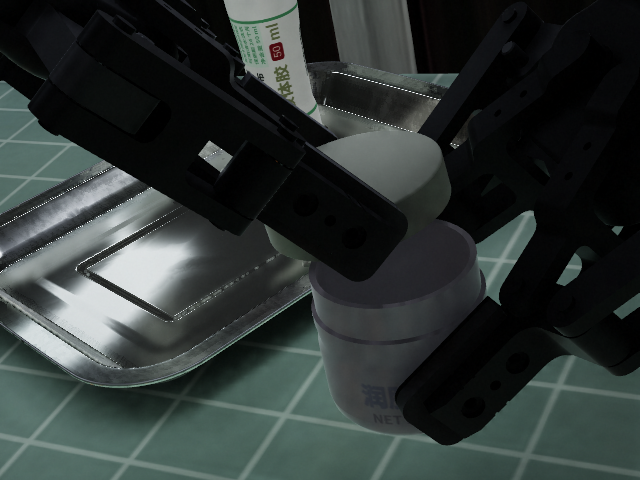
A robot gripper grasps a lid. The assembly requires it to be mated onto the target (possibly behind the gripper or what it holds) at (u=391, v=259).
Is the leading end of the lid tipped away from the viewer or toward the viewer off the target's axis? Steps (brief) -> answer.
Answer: If it were straight, the lid would be seen about 61° from end-on
It's seen about 64° from end-on
Its back end leans 64 - 61 = 3° away from the viewer, so its leading end points toward the viewer
Final answer: toward

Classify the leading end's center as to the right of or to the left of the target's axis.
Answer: left

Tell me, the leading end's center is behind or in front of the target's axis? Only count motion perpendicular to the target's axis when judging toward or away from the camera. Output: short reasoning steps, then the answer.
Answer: Leading end at (359, 210), target at (391, 259)
Gap along the axis ≈ 4.3 mm
Pushed straight on, it lands at (361, 223)
Its miss has a component of 40.9 px away from the viewer
Scale that way ≈ 1.87 px/mm
Offset = 40.9 / 1.87 = 21.9 mm
Final answer: behind

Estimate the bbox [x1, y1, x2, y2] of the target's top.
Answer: [308, 214, 476, 308]

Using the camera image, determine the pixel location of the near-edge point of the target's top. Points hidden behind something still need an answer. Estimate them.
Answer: (401, 306)

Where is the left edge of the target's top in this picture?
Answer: (307, 275)

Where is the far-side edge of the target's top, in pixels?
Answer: (382, 217)

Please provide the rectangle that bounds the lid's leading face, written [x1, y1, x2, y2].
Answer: [269, 164, 451, 261]

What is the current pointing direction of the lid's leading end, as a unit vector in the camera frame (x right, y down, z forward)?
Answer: [0.28, 0.84, 0.46]

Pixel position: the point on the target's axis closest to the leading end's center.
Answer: (389, 245)
